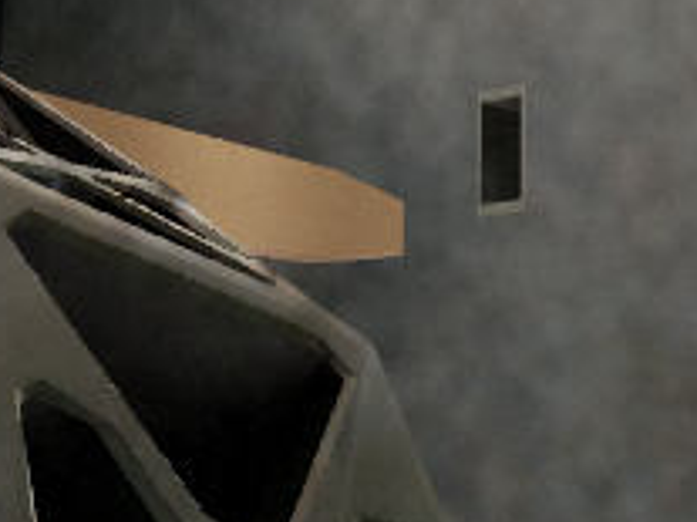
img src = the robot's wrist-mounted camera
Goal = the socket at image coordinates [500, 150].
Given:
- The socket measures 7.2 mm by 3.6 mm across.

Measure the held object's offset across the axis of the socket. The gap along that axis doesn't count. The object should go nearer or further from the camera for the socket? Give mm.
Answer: Further, 7 mm.

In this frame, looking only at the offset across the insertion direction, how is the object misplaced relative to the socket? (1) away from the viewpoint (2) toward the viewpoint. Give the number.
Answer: 2

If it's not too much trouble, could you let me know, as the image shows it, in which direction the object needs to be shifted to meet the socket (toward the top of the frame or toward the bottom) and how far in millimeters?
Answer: Toward the top of the frame, 7 mm

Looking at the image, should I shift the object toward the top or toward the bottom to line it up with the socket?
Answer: Shift it toward the top of the image.
